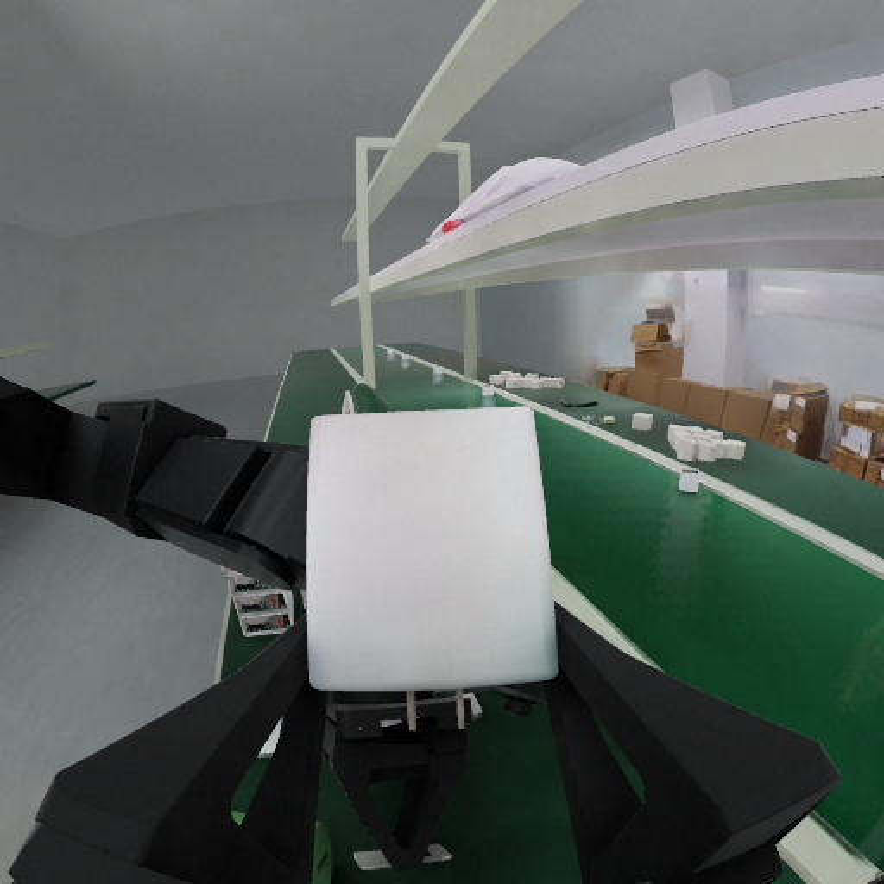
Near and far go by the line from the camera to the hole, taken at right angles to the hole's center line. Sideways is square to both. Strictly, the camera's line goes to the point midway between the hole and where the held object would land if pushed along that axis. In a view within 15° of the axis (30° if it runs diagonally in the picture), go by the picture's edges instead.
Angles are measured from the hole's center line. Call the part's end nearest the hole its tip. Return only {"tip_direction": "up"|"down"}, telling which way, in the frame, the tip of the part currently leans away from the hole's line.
{"tip_direction": "down"}

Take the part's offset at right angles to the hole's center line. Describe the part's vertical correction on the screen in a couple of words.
Move it down

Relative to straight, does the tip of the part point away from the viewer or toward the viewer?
toward
